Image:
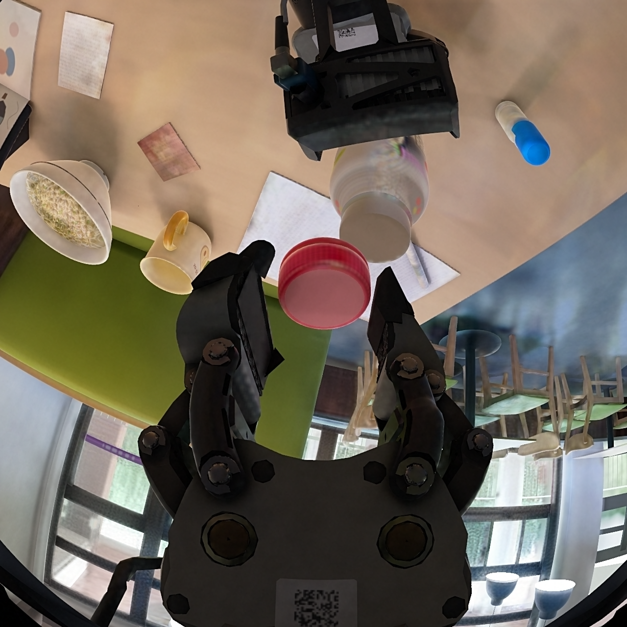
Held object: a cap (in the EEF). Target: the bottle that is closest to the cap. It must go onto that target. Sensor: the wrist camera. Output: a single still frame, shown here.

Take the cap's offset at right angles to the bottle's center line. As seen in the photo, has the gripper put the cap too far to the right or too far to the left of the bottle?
It has put it too far to the left.

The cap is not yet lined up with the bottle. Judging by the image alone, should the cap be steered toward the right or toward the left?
Toward the right

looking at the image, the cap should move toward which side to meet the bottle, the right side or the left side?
the right side

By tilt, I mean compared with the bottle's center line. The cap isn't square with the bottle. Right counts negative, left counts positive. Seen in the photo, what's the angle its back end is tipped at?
-9.6°

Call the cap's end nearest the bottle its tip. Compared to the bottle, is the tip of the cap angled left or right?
Left.

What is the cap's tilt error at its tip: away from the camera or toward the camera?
The tip is off by 14.5° away from the camera.

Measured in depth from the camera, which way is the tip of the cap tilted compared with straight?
Away from the camera

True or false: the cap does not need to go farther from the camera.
False
